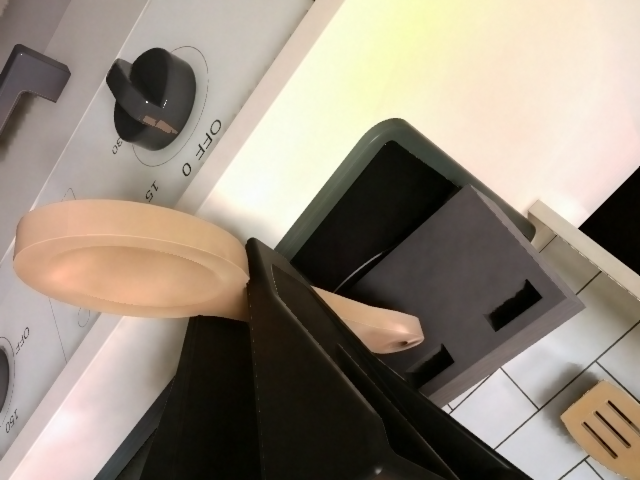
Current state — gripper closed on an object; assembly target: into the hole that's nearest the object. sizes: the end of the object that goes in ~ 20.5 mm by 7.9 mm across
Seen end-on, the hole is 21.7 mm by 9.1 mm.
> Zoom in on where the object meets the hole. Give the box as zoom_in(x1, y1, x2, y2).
zoom_in(310, 260, 490, 440)
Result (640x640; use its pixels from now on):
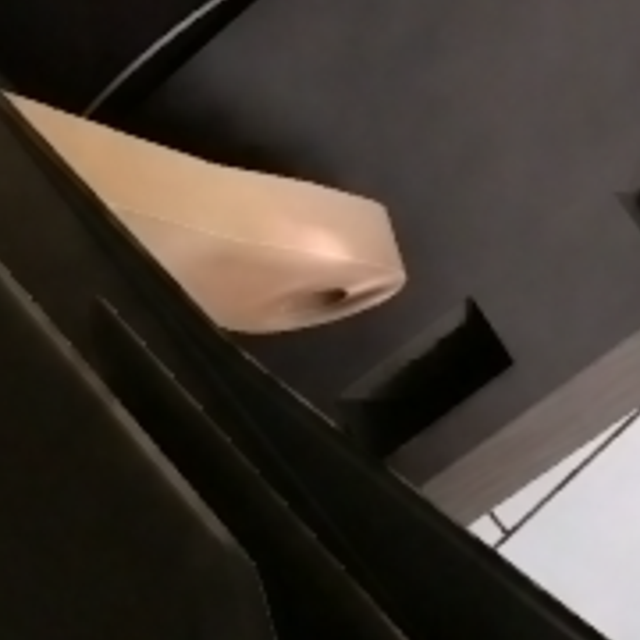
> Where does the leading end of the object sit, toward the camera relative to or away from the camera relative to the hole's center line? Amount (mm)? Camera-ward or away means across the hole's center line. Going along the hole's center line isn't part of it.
away, 5 mm
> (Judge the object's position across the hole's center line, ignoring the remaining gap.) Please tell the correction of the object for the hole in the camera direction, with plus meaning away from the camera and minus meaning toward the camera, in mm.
-5 mm
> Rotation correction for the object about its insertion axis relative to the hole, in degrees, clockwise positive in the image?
-15.1
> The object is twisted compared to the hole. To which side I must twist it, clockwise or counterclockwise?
Counterclockwise
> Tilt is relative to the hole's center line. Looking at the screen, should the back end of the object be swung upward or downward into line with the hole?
downward
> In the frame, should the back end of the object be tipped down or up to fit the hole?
down
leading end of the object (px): (348,279)
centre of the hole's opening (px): (420,381)
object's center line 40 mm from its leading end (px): (157,224)
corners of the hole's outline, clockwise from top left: (332,399), (470,294), (515,363), (371,467)
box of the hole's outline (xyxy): [332, 294, 515, 467]
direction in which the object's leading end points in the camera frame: [0.60, 0.28, 0.75]
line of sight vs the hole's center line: 26.3°
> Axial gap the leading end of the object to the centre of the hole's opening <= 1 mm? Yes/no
no
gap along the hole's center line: 8 mm
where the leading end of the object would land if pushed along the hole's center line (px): (382,283)
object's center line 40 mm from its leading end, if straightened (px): (149,257)
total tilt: 4.7°
